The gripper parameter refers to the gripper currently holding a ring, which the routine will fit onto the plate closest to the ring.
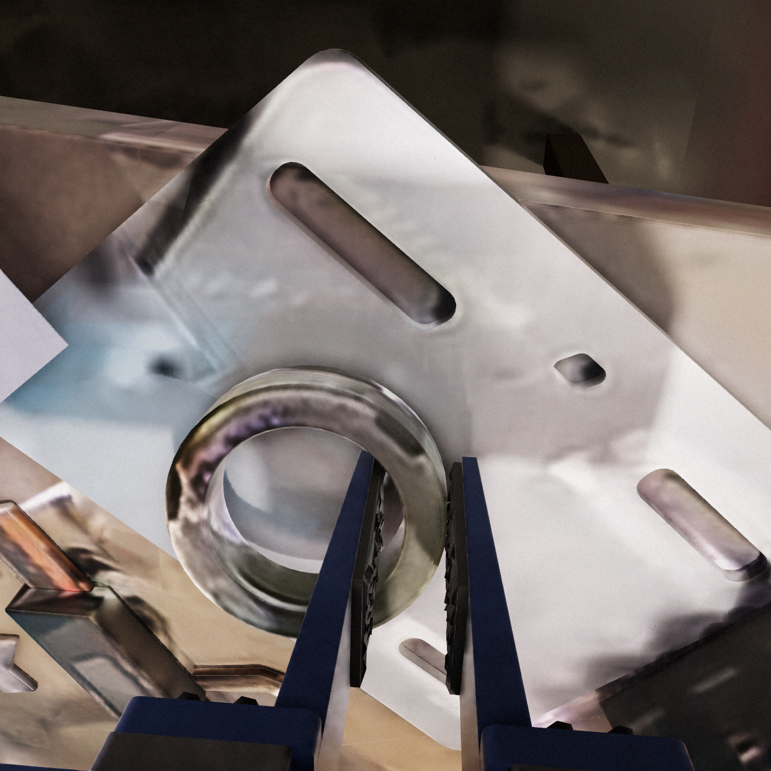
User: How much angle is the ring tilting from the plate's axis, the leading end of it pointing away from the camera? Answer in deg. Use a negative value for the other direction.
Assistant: 12

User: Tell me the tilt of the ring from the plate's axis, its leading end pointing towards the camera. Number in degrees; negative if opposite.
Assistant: -12

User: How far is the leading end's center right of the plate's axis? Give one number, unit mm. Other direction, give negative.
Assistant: -24.7

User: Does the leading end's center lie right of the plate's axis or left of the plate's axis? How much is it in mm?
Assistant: 24.7 mm left

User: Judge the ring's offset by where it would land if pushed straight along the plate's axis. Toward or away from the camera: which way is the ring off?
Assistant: Away from the camera

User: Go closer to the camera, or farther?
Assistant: Closer.

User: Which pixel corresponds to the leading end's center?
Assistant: (314, 492)

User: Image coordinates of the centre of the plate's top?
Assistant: (415, 478)

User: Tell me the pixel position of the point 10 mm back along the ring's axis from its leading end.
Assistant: (307, 510)

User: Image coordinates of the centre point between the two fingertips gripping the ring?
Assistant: (415, 502)

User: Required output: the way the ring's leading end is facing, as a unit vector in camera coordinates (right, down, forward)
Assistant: [0.07, -0.31, 0.95]

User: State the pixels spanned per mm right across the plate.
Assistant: 3.8

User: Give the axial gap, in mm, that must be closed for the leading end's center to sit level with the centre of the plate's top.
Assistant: 8.7 mm

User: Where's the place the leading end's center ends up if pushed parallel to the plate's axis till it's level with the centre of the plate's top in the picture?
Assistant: (320, 472)
